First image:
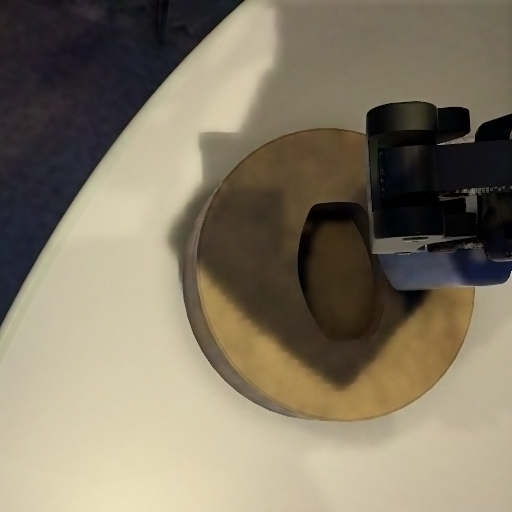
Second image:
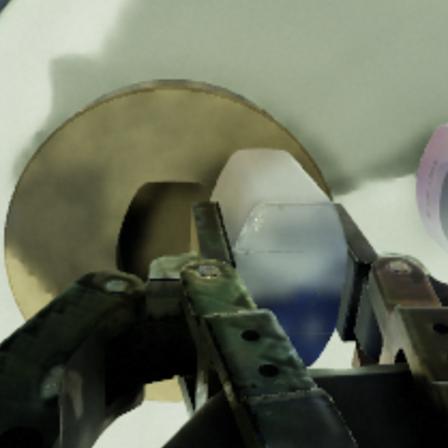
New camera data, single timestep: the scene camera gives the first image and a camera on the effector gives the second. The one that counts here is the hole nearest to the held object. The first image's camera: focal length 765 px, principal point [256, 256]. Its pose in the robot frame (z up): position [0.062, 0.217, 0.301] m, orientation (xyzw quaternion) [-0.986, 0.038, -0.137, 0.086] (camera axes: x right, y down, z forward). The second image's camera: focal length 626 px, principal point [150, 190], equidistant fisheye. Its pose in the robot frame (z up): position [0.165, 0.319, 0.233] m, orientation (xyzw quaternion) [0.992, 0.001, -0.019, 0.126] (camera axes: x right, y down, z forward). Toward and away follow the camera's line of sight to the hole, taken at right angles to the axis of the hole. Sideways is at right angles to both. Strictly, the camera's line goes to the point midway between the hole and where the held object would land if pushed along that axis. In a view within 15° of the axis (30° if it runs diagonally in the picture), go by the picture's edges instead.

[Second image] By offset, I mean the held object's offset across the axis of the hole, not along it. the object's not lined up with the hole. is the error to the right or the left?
to the right
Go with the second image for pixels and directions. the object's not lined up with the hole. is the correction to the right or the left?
to the left
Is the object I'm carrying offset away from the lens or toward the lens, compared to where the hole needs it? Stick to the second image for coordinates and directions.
It's offset toward the lens.
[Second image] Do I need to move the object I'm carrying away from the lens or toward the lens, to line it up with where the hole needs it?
I need to move it away from the lens.
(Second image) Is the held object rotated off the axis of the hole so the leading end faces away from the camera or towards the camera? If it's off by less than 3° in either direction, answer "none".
Towards
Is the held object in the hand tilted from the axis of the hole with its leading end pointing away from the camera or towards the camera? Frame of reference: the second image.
Towards
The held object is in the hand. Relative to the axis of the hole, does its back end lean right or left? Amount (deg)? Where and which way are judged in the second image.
Right, 2°
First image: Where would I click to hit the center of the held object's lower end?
[408, 226]
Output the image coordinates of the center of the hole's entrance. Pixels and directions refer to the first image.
[343, 269]
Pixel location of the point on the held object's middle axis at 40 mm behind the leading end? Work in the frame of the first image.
[475, 212]
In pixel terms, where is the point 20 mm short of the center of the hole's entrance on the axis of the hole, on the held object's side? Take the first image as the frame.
[366, 259]
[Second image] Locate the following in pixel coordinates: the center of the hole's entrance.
[171, 259]
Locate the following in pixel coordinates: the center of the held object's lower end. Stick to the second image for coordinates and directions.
[256, 223]
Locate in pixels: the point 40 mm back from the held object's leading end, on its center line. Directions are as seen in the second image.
[285, 292]
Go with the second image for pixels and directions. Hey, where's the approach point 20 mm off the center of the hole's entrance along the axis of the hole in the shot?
[170, 285]
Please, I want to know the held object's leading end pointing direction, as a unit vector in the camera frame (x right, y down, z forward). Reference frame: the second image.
[-0.02, -0.35, 0.94]
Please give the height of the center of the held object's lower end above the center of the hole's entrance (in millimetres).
5.0 mm
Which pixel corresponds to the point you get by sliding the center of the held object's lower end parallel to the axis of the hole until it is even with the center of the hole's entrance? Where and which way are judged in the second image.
[254, 218]
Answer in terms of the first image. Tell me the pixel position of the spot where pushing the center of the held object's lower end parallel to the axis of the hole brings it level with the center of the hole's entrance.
[402, 229]
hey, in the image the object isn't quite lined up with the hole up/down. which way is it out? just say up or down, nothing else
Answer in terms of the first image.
up
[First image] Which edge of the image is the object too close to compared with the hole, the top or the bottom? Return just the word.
top
